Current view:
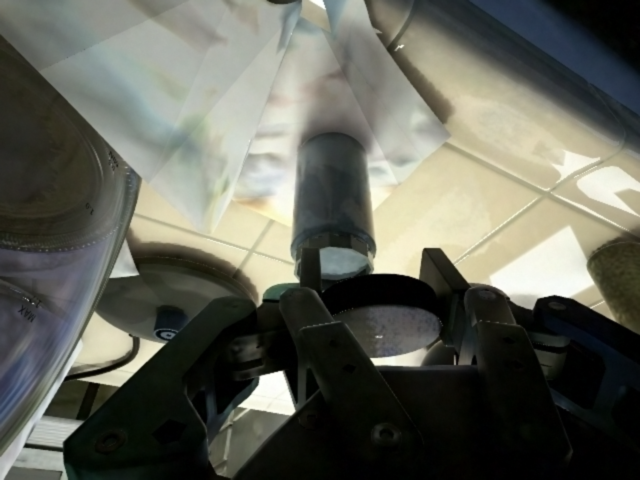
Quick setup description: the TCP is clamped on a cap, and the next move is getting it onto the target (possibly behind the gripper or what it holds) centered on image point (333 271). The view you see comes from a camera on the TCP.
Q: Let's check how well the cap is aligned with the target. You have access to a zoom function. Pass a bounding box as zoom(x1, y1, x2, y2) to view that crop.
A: zoom(190, 100, 490, 400)
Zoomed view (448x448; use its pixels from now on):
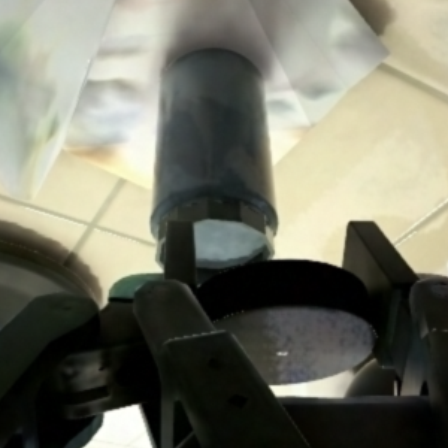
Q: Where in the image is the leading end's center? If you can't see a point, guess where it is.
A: [277, 305]
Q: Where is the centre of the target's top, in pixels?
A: [214, 256]
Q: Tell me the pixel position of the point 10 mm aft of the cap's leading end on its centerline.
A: [281, 343]
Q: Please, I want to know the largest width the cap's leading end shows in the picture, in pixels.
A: 181 px
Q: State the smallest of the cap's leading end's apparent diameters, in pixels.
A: 84 px
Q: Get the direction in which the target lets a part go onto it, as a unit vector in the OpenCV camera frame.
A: [0.01, -0.77, 0.64]
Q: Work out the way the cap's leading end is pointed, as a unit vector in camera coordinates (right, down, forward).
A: [-0.01, -0.80, 0.60]
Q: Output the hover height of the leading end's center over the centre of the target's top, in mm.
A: 35.0 mm
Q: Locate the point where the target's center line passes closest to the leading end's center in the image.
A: [216, 357]
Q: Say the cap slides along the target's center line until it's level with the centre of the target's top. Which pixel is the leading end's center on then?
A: [267, 198]
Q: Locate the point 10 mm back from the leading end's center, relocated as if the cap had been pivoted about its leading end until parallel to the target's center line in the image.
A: [280, 342]
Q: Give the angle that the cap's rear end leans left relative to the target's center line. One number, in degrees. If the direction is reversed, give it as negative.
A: -1
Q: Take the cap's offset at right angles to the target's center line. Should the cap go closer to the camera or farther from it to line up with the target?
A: Farther
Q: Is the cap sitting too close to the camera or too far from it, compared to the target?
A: Too close
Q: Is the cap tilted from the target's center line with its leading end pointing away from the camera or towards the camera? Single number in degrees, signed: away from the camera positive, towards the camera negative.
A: -3
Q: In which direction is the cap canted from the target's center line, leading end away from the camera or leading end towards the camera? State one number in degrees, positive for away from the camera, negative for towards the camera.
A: -3
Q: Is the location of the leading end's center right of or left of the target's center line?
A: Right
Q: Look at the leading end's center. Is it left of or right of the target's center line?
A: Right
